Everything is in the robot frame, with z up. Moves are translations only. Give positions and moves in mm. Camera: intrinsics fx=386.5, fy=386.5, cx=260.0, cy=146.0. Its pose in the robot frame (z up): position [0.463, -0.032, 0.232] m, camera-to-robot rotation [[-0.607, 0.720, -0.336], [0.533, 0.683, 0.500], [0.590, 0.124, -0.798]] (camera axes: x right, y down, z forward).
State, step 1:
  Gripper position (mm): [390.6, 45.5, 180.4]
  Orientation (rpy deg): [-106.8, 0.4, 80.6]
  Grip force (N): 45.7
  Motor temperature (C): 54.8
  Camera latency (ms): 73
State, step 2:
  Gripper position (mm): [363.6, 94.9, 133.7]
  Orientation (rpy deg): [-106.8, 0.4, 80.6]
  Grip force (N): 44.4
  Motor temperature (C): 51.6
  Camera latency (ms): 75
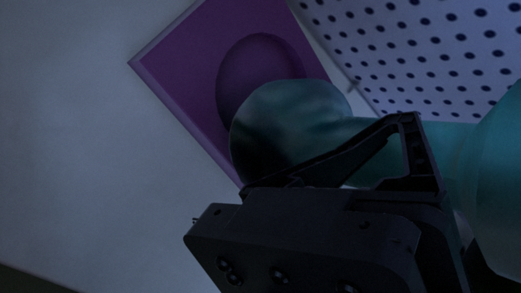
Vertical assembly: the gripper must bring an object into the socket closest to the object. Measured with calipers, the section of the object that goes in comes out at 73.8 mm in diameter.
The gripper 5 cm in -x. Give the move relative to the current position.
[-50.0, 0.0, 0.0]

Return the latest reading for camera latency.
75 ms

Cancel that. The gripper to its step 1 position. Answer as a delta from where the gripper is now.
[27.0, -49.4, 46.7]
